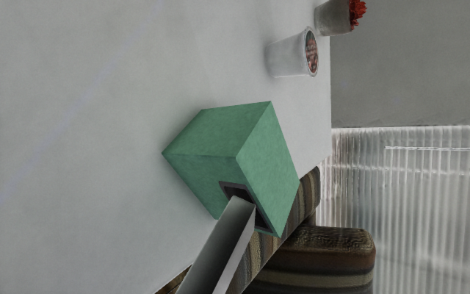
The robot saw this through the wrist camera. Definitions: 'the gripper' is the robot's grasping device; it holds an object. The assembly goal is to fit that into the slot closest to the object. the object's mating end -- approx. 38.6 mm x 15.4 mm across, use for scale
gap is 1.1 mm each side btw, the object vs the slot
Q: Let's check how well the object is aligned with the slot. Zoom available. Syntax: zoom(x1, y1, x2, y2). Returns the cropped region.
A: zoom(130, 134, 290, 294)
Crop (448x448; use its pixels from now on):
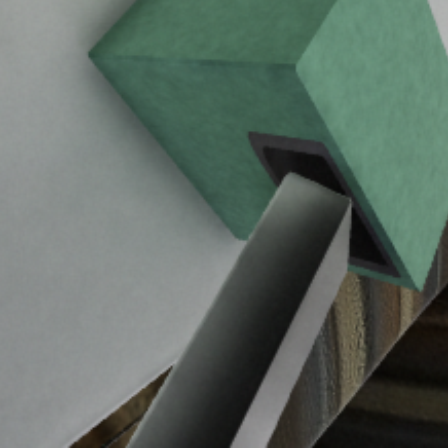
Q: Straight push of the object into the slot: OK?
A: Not yet. Roll the object 24° counterclockwise, as seen from its back end. Then slide it straight in.
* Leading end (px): (318, 221)
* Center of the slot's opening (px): (324, 208)
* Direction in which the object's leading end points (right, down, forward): [0.47, -0.69, 0.55]
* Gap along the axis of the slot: 3.2 mm
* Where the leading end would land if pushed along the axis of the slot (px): (324, 209)
